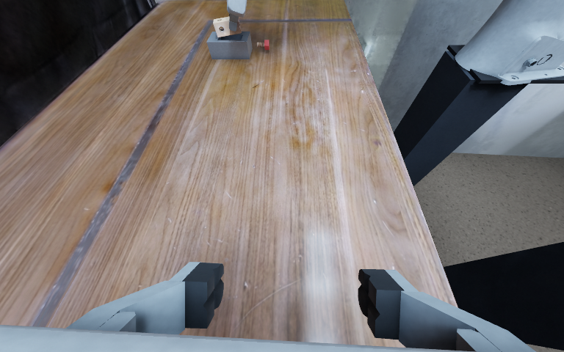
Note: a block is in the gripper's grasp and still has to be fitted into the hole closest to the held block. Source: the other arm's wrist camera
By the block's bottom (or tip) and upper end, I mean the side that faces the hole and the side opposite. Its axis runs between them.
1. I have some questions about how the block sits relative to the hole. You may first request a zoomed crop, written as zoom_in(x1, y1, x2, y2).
zoom_in(180, 0, 280, 100)
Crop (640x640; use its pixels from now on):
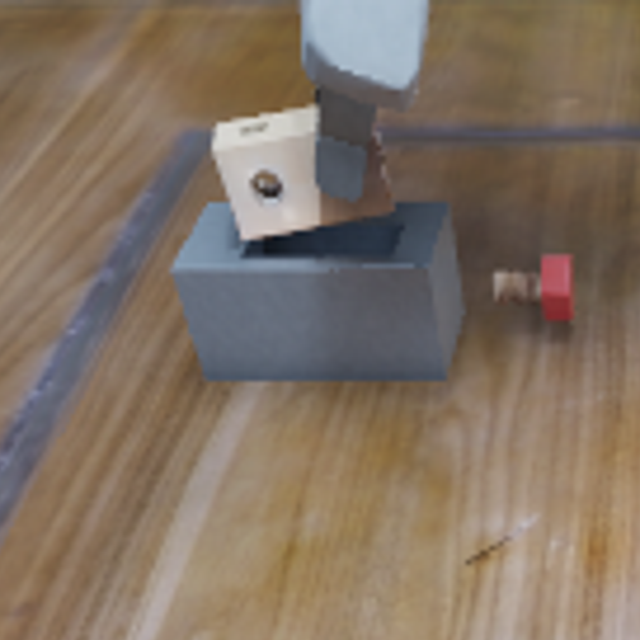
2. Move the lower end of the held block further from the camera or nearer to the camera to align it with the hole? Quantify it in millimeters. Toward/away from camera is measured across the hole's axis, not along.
Can't tell exactly from this view: probably between 17 mm nearer and 1 mm further. A closer look or another angle would help.
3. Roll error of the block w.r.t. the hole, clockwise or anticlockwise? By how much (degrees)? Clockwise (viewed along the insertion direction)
13 degrees anticlockwise
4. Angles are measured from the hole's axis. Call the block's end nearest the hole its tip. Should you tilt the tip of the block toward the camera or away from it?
away
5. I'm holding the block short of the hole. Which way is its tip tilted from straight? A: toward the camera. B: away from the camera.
A
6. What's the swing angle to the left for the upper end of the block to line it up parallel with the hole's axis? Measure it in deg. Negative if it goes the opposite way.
-4
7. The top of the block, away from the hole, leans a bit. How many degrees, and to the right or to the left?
4° to the left
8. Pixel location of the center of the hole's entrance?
(323, 240)
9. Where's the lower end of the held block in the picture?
(317, 214)
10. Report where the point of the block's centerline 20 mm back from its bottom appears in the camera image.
(300, 153)
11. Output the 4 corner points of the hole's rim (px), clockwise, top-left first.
(257, 224), (404, 223), (392, 256), (240, 257)
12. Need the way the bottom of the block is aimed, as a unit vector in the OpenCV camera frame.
[0.10, 0.58, 0.81]
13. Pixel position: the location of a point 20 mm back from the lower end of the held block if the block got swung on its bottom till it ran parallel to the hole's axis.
(304, 154)
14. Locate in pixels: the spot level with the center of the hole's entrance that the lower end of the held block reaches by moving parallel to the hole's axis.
(322, 237)
